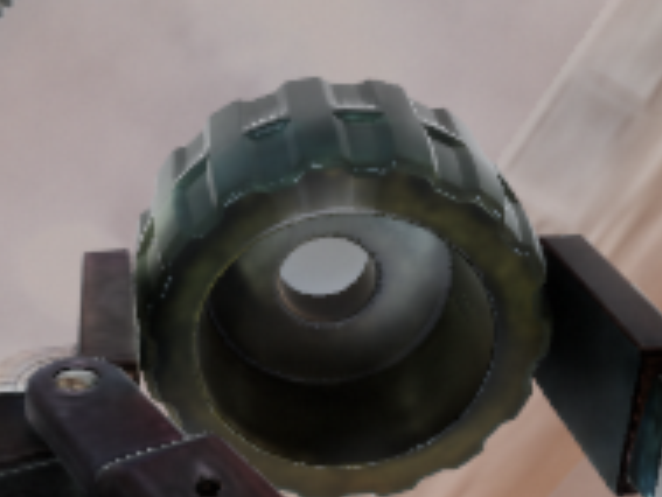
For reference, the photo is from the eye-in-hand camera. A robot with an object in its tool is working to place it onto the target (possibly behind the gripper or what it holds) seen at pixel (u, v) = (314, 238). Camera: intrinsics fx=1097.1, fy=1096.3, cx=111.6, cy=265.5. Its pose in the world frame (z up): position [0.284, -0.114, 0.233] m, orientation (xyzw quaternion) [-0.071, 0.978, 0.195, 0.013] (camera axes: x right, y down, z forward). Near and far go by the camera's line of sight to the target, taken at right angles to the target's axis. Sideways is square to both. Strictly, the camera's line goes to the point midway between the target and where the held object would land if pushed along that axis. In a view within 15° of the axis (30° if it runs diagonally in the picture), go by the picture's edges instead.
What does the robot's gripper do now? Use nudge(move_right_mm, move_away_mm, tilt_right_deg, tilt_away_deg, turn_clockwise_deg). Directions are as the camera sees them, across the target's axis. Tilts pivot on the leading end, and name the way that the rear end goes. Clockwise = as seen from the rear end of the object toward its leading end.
nudge(-0.3, 0.1, 2, -5, 0)
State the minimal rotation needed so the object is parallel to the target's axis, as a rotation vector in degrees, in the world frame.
[6, 0, 0]
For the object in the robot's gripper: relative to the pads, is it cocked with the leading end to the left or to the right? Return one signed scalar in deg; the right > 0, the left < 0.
3.8
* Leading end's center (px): x=320, y=252
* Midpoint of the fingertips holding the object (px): x=317, y=291
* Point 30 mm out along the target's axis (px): x=338, y=313
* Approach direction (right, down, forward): [0.05, -0.38, 0.92]
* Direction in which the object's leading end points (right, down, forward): [0.06, -0.47, 0.88]
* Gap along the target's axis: 6.6 mm
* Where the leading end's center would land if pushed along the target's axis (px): x=315, y=237
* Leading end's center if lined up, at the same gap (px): x=319, y=253
